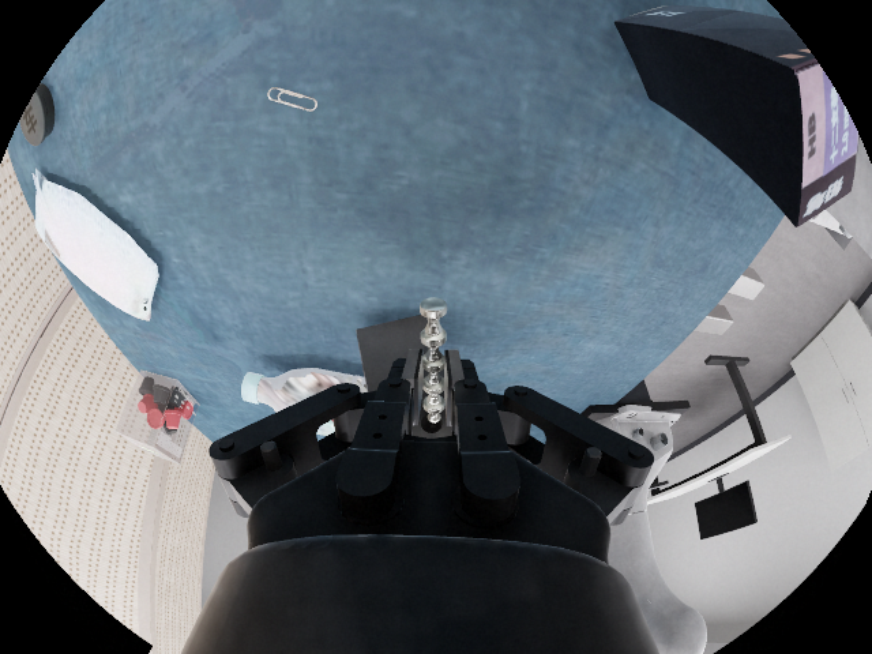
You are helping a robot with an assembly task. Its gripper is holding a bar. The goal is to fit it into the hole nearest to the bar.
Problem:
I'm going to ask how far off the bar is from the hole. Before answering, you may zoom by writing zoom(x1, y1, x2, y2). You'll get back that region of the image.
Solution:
zoom(360, 330, 500, 470)
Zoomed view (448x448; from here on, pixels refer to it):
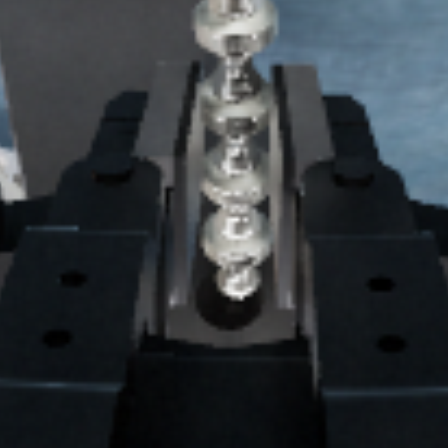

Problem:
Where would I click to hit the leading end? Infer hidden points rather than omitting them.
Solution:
(237, 284)

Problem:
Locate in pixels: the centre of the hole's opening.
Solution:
(229, 298)

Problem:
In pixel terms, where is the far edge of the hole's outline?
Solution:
(228, 267)

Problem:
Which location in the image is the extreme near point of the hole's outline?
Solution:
(230, 330)

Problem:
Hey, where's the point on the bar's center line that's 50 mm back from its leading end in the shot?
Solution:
(236, 79)

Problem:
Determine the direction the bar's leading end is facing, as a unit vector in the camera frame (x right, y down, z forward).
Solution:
[0.00, 0.82, 0.57]

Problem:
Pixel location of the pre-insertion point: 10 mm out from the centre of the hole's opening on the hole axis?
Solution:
(228, 277)

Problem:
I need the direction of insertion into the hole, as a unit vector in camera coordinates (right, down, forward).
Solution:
[0.00, 0.64, 0.77]

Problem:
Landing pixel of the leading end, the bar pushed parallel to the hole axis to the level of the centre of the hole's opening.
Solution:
(238, 290)

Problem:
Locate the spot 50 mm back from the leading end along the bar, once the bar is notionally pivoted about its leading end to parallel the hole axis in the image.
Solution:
(236, 147)

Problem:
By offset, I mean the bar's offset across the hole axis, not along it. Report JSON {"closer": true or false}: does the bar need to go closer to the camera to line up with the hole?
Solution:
{"closer": true}

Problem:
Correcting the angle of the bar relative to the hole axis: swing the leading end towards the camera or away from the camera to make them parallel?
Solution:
away

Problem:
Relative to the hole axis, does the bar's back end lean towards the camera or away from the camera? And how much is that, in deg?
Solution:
away, 15°

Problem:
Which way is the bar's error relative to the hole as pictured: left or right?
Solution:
Right

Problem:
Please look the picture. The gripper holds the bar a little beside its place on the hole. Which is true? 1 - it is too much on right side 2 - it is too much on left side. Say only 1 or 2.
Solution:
1

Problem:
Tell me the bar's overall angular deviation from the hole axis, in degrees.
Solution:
15°
